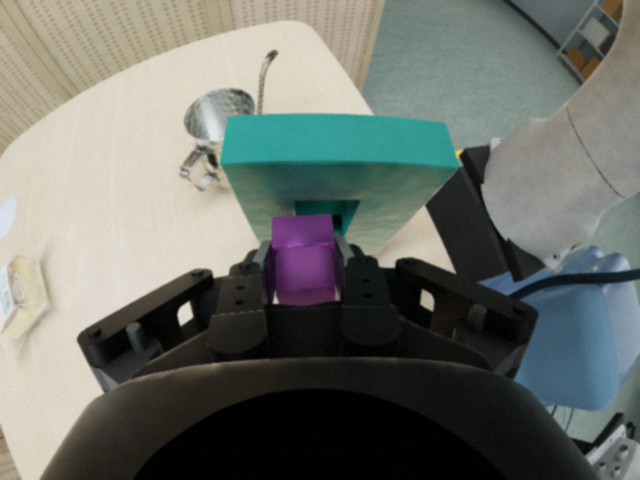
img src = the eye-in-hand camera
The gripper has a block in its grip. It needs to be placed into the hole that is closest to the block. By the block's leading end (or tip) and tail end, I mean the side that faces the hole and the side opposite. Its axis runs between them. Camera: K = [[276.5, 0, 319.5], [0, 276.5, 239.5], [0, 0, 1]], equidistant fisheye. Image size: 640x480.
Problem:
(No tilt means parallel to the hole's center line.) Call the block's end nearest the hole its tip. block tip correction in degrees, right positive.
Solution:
2

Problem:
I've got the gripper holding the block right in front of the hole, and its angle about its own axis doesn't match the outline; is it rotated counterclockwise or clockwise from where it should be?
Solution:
It's rotated 2° counterclockwise from where it should be.

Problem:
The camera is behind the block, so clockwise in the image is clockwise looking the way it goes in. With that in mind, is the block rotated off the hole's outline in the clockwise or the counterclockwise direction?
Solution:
It's rotated off in the counterclockwise direction.

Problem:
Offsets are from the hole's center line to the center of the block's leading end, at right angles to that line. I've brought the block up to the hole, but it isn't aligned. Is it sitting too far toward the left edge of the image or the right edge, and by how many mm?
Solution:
The left edge, 12.1 mm

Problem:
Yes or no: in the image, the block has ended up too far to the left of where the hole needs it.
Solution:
Yes

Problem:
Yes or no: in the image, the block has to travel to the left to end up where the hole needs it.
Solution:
No

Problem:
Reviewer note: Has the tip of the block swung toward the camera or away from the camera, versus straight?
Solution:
The tip has swung 14° away from the camera.
